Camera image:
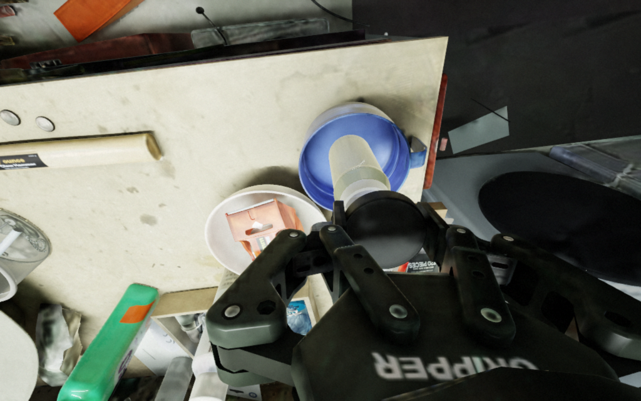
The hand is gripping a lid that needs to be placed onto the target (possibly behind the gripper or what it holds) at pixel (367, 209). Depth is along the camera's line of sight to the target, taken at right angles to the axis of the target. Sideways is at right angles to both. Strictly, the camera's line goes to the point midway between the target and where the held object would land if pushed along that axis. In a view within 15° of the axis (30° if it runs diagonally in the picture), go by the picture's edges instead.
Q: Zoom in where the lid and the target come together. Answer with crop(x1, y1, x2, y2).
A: crop(270, 140, 440, 310)
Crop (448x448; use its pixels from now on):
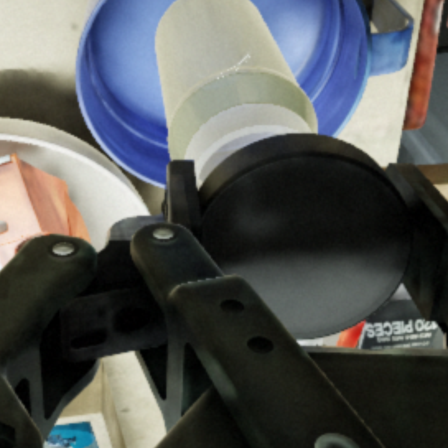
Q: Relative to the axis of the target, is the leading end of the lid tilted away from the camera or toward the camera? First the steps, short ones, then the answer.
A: Leading end at [292, 228]
10 mm back along its center line: [299, 251]
If it were straight, that would be at [302, 257]
The difference has a component of 6.2 px toward the camera
At about 3.15 px/mm, that's 6.2 / 3.15 = 2.0 mm
Its back end leans asin(2.0 / 10) = 12° that way, so its leading end points away from the camera
So: Away
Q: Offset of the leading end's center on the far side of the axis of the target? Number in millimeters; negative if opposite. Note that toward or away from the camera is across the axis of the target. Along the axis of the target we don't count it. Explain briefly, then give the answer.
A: Leading end at [292, 228], target at [257, 183]
Gap along the axis ≈ 33.2 mm
Pushed straight on, it lands at [263, 151]
Its miss has a component of 28.7 px toward the camera
Scale that way ≈ 2.76 px/mm
Offset = 28.7 / 2.76 = 10.4 mm
So: -10.4
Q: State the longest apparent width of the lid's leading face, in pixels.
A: 213 px
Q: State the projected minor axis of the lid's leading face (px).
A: 179 px
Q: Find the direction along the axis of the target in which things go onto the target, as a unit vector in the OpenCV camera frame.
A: [-0.04, -0.57, 0.82]
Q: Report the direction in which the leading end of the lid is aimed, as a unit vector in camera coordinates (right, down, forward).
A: [0.05, -0.41, 0.91]
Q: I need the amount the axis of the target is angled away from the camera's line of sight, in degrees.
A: 39°
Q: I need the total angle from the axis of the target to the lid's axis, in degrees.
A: 11°
